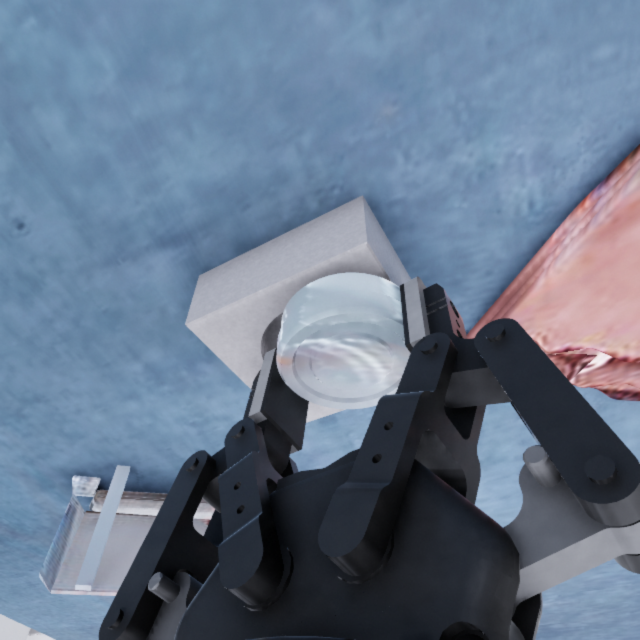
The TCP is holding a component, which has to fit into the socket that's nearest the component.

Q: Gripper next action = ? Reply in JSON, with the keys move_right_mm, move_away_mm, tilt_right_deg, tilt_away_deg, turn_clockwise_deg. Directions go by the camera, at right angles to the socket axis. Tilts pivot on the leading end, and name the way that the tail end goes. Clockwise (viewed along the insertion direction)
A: {"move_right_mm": -8.8, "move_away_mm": 17.7, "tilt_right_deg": -1, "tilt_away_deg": -1, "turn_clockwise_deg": 0}
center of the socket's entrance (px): (326, 350)
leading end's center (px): (348, 322)
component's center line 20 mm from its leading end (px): (351, 361)
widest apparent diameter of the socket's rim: 132 px
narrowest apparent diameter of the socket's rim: 92 px
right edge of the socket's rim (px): (393, 349)
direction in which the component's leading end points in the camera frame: [-0.02, -0.69, 0.73]
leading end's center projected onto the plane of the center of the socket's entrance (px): (348, 318)
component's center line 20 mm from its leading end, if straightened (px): (350, 361)
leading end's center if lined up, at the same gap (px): (326, 354)
